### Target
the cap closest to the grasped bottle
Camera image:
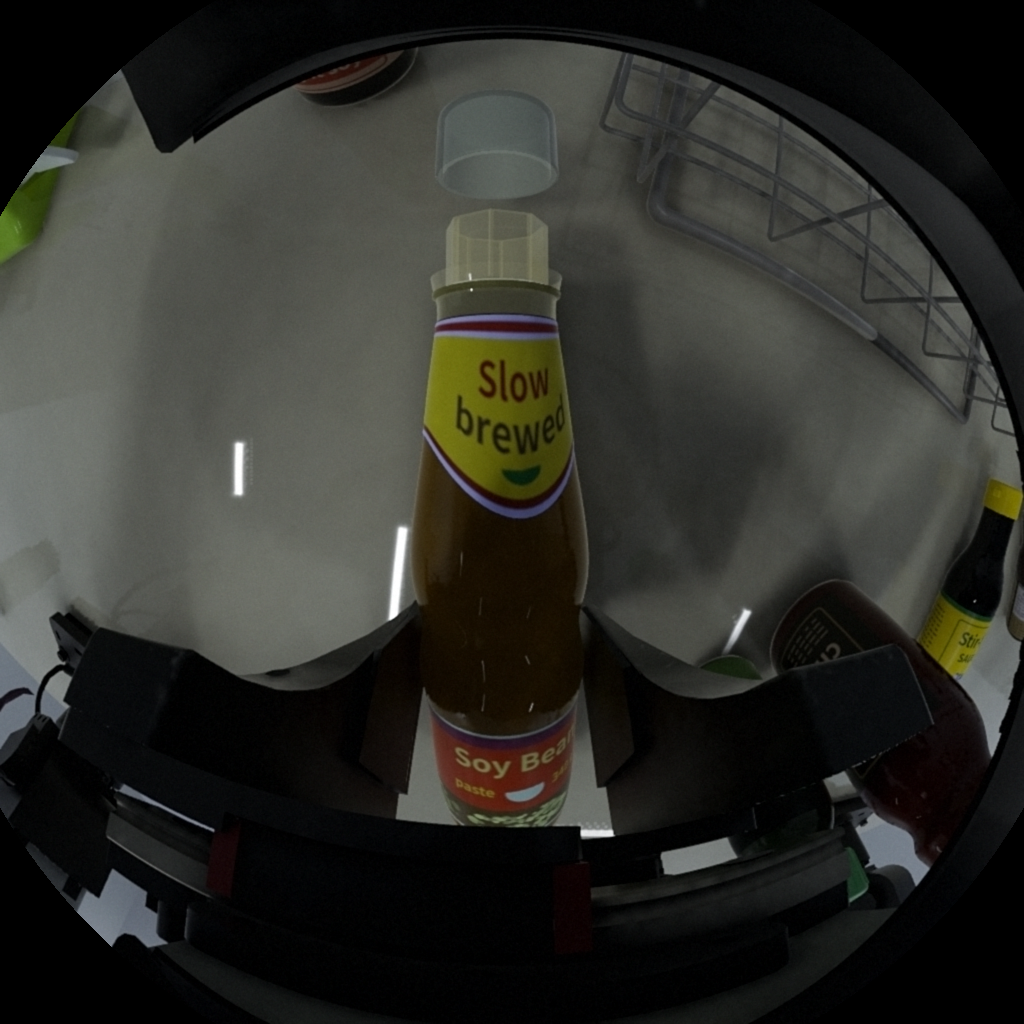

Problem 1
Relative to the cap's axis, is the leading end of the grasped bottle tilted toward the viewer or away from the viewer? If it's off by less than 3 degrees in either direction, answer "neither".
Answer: neither

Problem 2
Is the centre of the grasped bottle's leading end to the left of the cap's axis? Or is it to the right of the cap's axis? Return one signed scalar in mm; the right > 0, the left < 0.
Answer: -0.2

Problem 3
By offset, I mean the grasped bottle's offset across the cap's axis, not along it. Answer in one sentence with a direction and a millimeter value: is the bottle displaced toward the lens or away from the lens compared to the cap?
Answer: It is displaced 2.9 mm away from the lens.

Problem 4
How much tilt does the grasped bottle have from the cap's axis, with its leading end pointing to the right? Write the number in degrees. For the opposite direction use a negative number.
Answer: 1

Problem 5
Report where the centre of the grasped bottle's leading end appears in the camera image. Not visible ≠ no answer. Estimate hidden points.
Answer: (496, 226)

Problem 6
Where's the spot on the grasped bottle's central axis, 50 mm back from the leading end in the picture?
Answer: (497, 409)

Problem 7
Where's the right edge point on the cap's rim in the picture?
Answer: (551, 178)

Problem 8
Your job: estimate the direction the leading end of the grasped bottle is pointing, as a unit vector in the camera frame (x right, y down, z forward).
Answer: [0.00, -0.94, -0.33]

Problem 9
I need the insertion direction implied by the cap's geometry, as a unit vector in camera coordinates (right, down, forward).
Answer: [-0.01, -0.94, -0.34]

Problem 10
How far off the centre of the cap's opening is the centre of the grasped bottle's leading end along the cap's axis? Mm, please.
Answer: 14.1 mm

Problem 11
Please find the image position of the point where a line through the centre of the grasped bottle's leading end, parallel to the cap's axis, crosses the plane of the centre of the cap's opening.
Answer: (496, 182)
